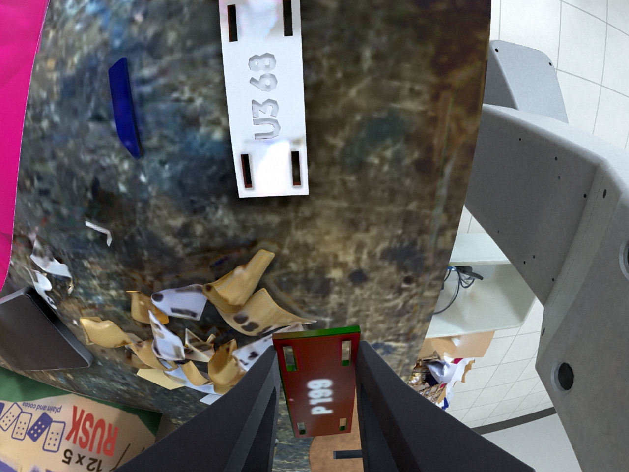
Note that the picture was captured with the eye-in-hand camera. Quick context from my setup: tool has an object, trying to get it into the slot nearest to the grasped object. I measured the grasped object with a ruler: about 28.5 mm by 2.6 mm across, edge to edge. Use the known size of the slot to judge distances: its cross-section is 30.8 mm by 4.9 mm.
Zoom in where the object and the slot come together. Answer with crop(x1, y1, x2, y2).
crop(230, 272, 430, 472)
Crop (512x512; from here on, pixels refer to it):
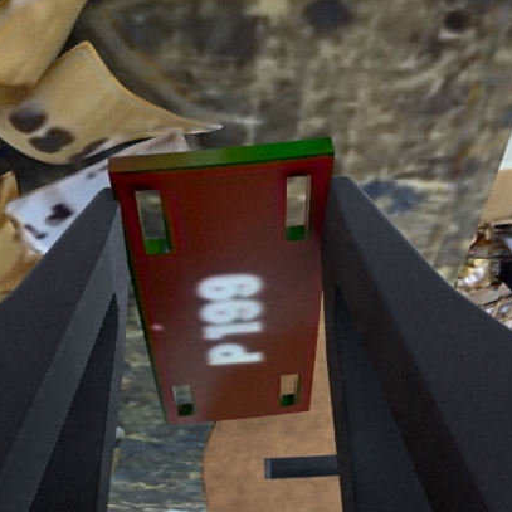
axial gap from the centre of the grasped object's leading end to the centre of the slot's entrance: 23.1 mm
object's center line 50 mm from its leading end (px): [228, 284]
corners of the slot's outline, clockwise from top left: [270, 458], [410, 449], [412, 468], [270, 478]
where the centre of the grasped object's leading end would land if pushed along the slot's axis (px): [241, 452]
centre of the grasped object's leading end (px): [237, 413]
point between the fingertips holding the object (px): [224, 217]

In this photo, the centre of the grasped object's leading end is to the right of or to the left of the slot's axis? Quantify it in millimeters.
left, 22.0 mm

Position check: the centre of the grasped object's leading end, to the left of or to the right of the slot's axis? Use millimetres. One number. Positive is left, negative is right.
22.0
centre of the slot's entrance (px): [341, 464]

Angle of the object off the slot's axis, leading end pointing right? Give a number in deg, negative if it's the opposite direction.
-1

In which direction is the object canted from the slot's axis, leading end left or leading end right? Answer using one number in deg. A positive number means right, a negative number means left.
-1

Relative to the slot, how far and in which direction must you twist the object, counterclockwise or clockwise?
Twist it 6° clockwise.

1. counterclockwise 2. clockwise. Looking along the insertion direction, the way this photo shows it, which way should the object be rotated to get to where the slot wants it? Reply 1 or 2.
2

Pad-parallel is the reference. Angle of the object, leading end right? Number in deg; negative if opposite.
2

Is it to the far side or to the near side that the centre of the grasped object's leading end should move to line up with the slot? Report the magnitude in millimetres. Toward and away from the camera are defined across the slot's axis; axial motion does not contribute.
near side, 2.7 mm

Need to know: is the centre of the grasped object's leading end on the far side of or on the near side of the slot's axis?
far side
